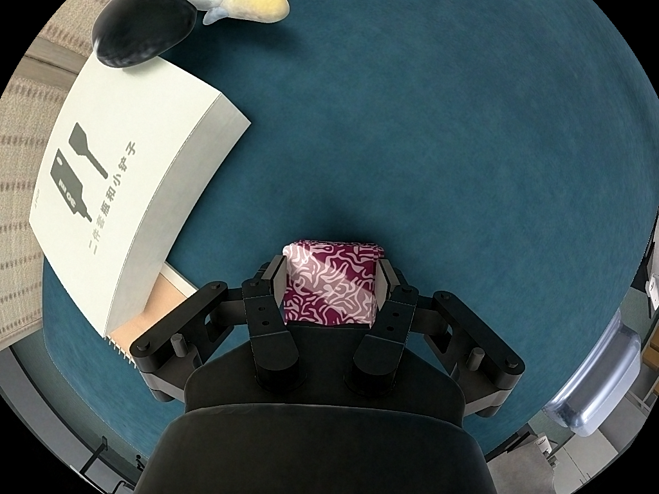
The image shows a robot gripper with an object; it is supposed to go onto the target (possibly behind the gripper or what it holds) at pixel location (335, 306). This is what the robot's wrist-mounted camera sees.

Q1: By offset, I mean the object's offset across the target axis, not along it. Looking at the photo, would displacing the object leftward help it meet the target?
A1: No

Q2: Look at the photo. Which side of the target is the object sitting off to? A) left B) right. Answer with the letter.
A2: A

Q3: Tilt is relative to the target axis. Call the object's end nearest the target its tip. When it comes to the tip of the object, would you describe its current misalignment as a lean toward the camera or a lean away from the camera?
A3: Away

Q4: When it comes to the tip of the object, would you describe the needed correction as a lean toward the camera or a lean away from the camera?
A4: Toward

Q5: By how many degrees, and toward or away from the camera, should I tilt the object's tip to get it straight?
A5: 7 degrees, toward the camera.
